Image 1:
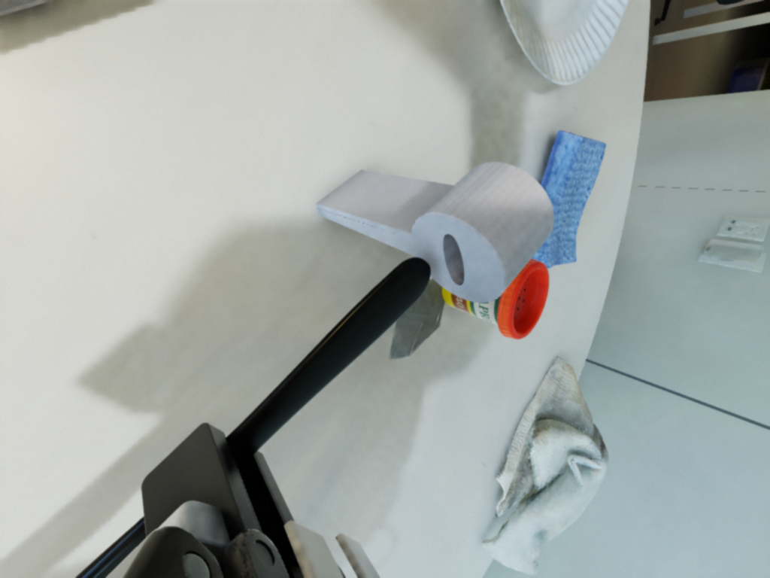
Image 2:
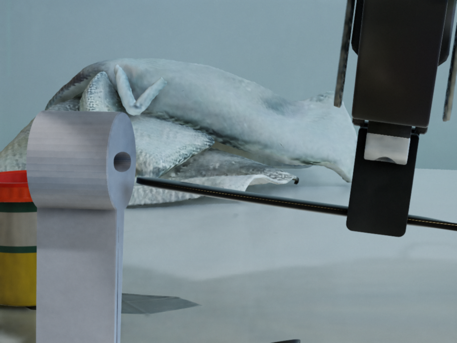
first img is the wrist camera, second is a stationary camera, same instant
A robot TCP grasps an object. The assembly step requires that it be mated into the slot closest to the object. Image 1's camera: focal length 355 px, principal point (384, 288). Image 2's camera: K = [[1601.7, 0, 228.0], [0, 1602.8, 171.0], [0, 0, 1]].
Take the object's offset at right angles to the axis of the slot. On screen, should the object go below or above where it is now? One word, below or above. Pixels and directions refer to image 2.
above
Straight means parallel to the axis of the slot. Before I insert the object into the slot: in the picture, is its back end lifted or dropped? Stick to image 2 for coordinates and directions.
Dropped
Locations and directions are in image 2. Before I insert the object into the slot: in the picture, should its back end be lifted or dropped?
Lifted
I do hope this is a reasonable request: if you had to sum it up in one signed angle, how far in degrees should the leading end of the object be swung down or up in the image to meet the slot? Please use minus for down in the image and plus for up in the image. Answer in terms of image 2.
-7°
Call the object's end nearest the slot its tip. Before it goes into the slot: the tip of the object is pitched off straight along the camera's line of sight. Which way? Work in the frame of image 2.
Toward the lens
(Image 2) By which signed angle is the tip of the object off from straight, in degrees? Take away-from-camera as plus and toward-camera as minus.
-6°
